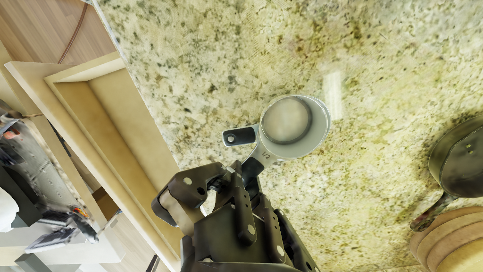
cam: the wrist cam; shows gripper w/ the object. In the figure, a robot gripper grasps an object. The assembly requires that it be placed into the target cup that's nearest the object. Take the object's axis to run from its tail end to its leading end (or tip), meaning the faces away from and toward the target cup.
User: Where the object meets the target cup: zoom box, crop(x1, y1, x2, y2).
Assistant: crop(180, 40, 340, 200)
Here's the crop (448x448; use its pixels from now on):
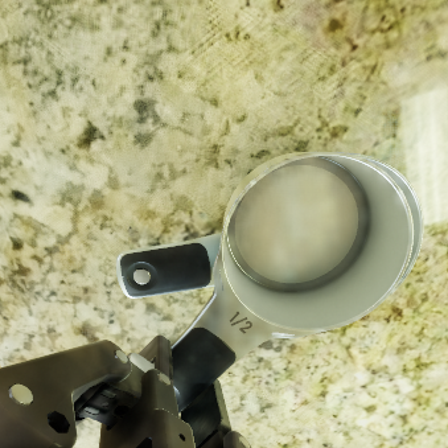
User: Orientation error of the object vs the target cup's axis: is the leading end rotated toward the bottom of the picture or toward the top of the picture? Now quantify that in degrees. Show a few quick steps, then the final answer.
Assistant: Leading end at (295, 226)
30 mm back along its center line: (312, 245)
If it were straight, that would be at (315, 248)
The difference has a component of 2.9 px toward the top of the picture
At about 2.42 px/mm, that's 2.9 / 2.42 = 1.2 mm
Its tail end leans asin(1.2 / 30) = 2° that way, so its leading end points toward the bottom of the picture
Answer: down, 2 degrees
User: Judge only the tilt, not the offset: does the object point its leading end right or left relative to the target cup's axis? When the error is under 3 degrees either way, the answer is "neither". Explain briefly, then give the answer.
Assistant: Leading end at (295, 226)
30 mm back along its center line: (312, 245)
If it were straight, that would be at (315, 248)
The difference has a component of 3.1 px left
At about 2.56 px/mm, that's 3.1 / 2.56 = 1.2 mm
Its tail end leans asin(1.2 / 30) = 2° that way, so its leading end points right
Answer: neither
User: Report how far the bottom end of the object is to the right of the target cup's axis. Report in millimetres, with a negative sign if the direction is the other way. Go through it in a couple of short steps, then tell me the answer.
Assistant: Leading end at (295, 226), target cup at (332, 244)
Gap along the axis ≈ 8.0 mm
Pushed straight in, it lands at (291, 221)
Its miss has a component of 44.0 px left
Scale that way ≈ 2.08 px/mm
Offset = 44.0 / 2.08 = 21.2 mm
Answer: -21.2
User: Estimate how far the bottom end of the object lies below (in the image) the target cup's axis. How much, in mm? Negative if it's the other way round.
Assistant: -11.5
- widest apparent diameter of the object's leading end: 150 px
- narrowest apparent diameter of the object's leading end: 136 px
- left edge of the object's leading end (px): (223, 225)
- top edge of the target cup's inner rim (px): (345, 155)
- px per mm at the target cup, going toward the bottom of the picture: 2.0
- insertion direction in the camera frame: [0.02, -0.38, 0.92]
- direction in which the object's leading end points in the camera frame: [0.06, -0.34, 0.94]
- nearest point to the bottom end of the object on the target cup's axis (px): (337, 250)
